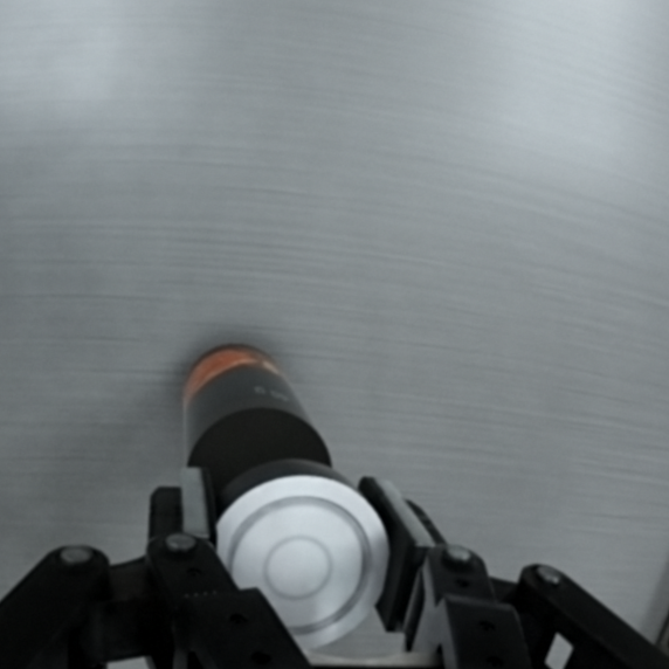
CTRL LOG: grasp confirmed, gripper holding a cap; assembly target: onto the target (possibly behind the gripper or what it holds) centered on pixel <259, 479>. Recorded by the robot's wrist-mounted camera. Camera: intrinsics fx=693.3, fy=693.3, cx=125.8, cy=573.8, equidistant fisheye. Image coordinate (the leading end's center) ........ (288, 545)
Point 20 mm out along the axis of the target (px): (268, 510)
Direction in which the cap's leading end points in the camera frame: [0.05, -0.42, 0.90]
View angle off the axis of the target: 24 degrees

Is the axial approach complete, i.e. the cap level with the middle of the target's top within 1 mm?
No
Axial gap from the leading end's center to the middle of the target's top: 34.9 mm
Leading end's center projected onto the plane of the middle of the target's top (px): (270, 484)
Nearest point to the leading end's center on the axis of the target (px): (275, 539)

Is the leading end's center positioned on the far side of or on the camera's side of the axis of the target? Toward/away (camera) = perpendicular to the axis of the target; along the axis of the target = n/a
Far side

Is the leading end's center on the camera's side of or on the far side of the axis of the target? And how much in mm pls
Far side, 2.4 mm

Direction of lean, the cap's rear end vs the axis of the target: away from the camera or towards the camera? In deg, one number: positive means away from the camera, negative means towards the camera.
-5

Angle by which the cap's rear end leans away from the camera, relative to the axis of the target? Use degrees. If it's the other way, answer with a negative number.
-5

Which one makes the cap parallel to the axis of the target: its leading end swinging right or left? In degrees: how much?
Right, 3 degrees
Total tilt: 6 degrees
